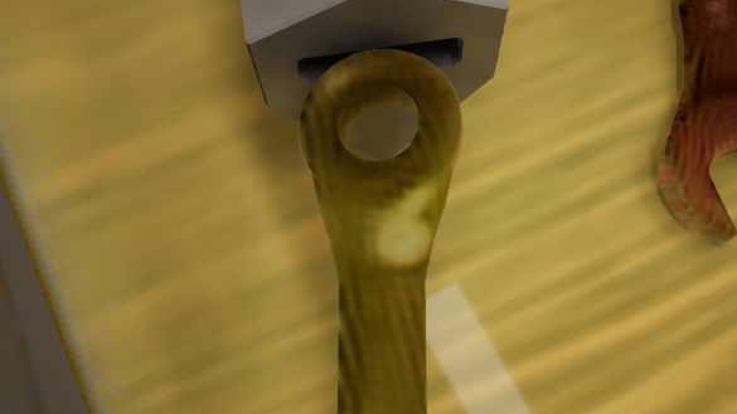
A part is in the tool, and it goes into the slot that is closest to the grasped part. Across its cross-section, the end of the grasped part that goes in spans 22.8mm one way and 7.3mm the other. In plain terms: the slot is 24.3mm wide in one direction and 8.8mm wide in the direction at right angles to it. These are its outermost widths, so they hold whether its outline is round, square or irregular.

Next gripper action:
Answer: Tilt the part's rear end 8.1° to the right, pivoting on its leading end. Twist it 9.0° clockwise, as seen from its rear end. Move the part 2 mm away from the viewer. Then guide it straight in.
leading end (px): (381, 57)
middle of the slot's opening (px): (380, 62)
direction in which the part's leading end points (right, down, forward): [-0.01, -0.96, 0.29]
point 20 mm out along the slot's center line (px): (401, 189)
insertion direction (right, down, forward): [-0.15, -0.94, 0.30]
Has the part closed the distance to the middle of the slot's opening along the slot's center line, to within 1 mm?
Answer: yes
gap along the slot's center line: 0 mm
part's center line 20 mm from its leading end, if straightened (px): (402, 186)
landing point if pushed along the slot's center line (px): (381, 54)
